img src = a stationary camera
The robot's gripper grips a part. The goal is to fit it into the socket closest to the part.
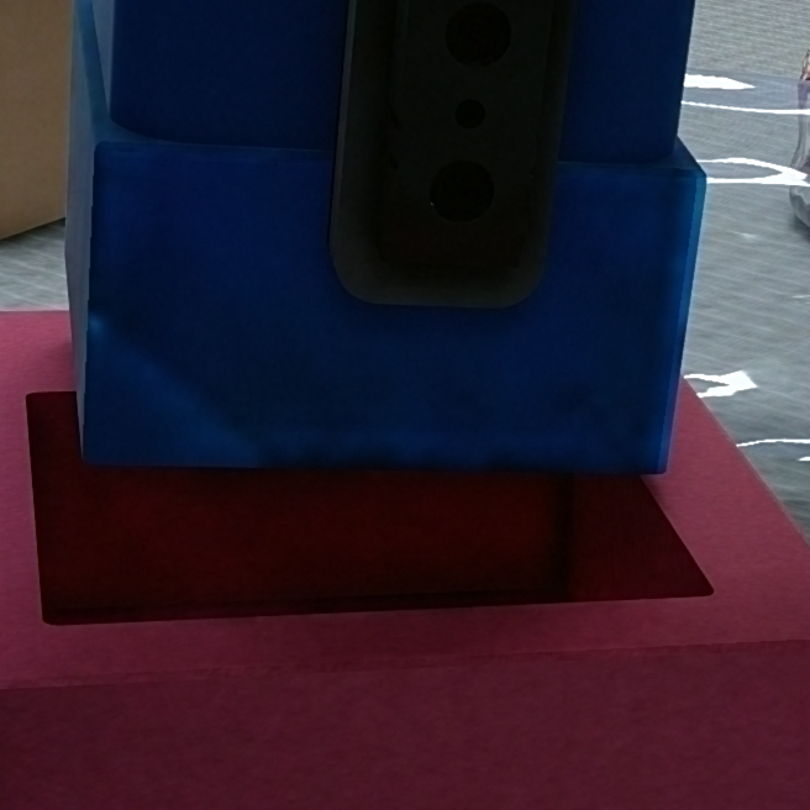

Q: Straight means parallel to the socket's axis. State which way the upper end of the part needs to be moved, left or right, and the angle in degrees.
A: Left, 3 degrees
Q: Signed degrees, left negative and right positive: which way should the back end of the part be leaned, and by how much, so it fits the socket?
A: -3°
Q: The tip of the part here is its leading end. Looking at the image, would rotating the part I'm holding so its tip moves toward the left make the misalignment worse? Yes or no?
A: Yes
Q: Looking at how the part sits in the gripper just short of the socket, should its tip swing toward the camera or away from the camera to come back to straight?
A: Its tip should swing 4° toward the camera.
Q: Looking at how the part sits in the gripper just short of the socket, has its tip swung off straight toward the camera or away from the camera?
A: Its tip has swung 4° away from the camera.
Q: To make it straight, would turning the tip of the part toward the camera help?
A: Yes
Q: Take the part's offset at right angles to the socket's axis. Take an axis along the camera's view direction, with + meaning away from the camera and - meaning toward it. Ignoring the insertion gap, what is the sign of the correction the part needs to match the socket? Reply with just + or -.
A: -
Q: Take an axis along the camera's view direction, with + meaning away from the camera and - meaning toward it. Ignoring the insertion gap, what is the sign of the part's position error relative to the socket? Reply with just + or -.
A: +
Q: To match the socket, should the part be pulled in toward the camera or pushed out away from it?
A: Pulled in
